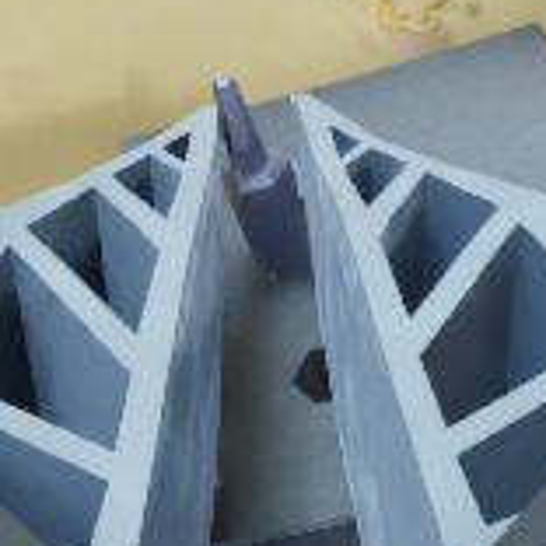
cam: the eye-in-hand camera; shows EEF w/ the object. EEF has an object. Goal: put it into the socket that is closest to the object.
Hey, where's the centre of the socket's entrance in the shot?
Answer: (334, 371)

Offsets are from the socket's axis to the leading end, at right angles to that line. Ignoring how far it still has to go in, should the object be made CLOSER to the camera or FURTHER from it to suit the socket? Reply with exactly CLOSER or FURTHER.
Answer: CLOSER

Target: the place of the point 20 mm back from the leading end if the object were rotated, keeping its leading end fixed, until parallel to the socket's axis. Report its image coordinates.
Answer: (237, 112)

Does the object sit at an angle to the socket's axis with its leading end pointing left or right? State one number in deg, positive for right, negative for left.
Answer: 2

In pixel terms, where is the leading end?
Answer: (292, 260)

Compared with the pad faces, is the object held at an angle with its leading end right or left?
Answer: right

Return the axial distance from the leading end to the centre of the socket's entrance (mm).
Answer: 1 mm

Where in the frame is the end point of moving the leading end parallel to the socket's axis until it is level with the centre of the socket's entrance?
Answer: (294, 264)

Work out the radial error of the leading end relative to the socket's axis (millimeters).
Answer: 17 mm
